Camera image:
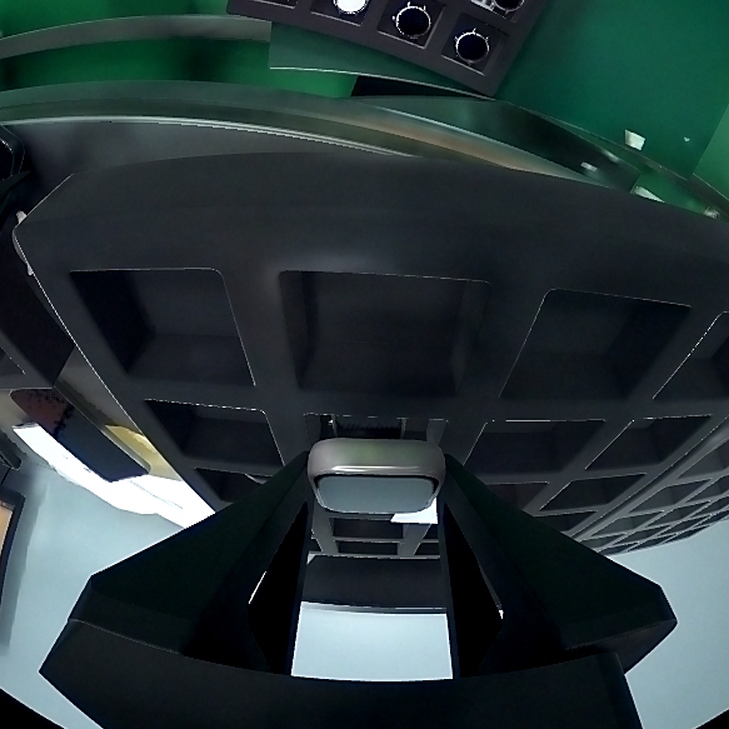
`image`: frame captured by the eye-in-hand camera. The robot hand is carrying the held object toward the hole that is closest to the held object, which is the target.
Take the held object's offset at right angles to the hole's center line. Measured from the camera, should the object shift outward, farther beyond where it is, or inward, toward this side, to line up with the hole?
Inward

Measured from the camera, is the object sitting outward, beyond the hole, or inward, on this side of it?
Outward

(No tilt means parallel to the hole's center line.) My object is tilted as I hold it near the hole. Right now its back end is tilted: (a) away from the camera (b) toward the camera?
a
